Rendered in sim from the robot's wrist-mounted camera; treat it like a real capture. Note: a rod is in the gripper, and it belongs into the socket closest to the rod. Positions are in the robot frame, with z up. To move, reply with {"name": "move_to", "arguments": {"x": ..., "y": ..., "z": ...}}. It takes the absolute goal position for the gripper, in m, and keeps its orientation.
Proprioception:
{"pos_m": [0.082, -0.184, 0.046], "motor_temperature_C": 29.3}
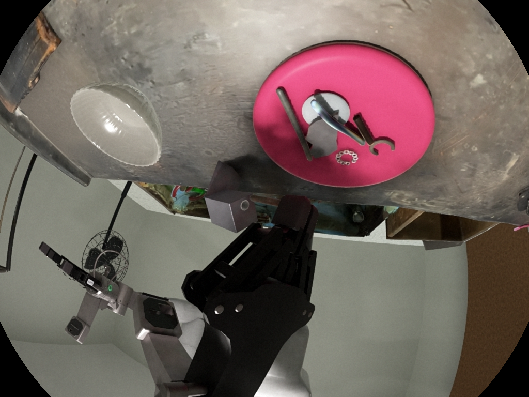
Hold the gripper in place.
{"name": "move_to", "arguments": {"x": 0.082, "y": -0.184, "z": 0.046}}
